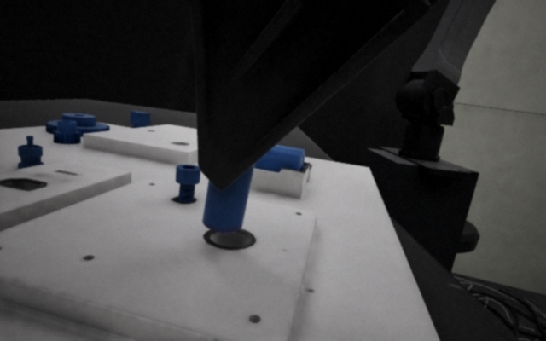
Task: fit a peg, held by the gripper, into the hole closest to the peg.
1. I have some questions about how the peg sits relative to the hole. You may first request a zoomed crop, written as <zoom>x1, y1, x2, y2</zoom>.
<zoom>150, 170, 280, 300</zoom>
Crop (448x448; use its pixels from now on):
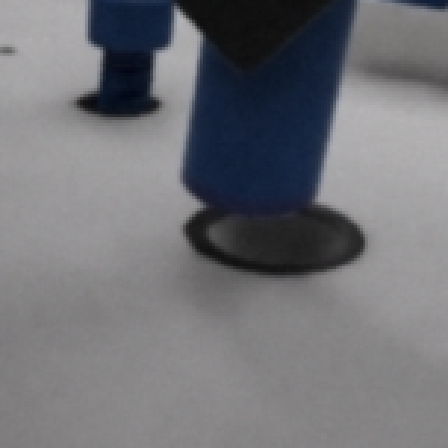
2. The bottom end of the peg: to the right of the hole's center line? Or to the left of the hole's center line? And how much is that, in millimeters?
3.8 mm left
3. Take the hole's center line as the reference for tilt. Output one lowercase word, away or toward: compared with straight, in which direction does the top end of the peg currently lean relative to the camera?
toward
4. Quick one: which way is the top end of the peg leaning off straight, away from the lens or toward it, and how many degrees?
Toward the lens, 4°
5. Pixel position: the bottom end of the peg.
(249, 185)
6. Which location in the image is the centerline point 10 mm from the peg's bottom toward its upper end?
(263, 106)
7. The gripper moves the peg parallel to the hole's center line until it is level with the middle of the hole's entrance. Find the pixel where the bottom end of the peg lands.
(242, 257)
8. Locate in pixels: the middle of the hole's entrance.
(276, 232)
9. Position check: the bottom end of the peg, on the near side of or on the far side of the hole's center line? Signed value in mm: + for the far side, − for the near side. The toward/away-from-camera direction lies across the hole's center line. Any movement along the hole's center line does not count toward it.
-7.2
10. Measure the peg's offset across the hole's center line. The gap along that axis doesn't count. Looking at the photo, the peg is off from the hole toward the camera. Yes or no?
Yes
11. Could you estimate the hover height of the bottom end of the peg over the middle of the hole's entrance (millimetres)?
9.2
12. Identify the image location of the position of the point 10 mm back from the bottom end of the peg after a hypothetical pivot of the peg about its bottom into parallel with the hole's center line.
(258, 103)
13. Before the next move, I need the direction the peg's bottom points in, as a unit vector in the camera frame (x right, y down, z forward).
[-0.20, 0.94, 0.29]
